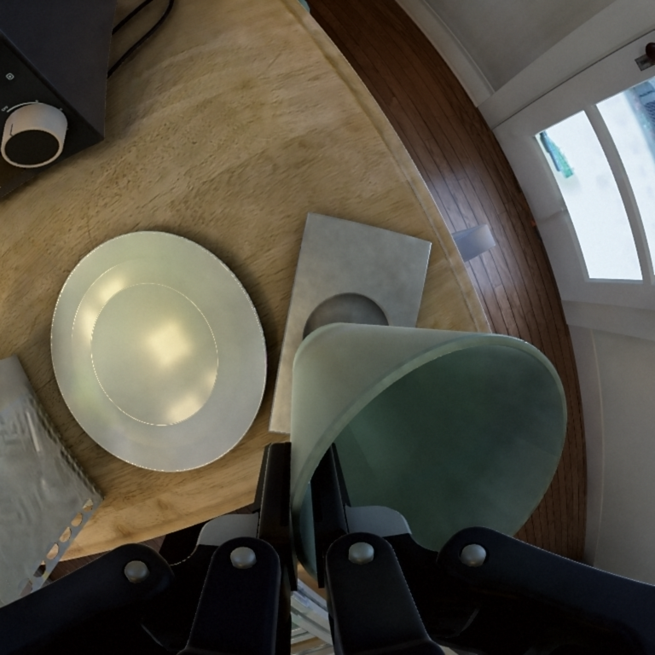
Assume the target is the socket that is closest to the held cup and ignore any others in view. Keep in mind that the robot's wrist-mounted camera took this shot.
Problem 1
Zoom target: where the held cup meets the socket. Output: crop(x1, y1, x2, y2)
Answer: crop(70, 150, 450, 530)
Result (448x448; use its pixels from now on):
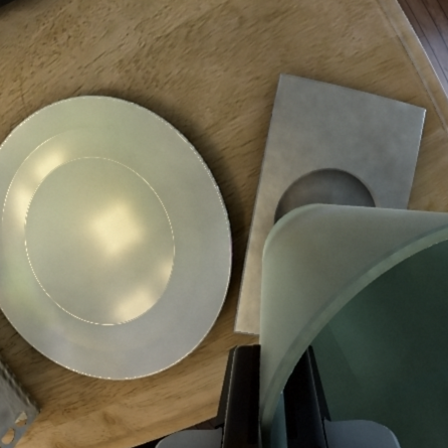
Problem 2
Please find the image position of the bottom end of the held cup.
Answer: [315, 256]
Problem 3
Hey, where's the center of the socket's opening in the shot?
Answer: [329, 224]
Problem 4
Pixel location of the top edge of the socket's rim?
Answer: [330, 168]
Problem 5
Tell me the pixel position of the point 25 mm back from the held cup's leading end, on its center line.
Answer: [329, 271]
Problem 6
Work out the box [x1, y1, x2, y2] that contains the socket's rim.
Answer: [273, 168, 382, 277]
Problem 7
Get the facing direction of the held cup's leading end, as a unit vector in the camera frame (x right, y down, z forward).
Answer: [-0.22, -0.16, 0.96]
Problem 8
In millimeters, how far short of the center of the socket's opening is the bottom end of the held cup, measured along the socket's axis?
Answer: Can't tell exactly when looking along the axis: roughly 0 to 16 mm. A side view would settle it.
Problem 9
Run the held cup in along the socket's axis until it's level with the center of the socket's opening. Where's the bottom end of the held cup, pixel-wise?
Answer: [314, 254]
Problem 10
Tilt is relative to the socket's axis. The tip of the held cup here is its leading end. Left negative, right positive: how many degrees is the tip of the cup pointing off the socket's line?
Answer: -6°
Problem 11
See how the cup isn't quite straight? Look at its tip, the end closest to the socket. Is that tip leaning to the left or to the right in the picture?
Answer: Left
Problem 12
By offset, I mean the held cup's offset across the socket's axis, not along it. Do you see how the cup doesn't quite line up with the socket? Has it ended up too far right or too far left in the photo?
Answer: It's ended up too far left.
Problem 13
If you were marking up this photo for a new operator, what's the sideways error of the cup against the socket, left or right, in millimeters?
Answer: Left, 8.1 mm
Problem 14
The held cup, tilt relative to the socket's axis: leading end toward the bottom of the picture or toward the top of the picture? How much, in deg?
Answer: Up, 2°
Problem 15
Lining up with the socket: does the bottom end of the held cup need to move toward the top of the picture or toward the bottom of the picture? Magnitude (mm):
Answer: Up, 15.6 mm
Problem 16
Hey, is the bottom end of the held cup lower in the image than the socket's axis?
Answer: Yes
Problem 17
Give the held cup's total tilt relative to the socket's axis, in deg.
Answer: 6°
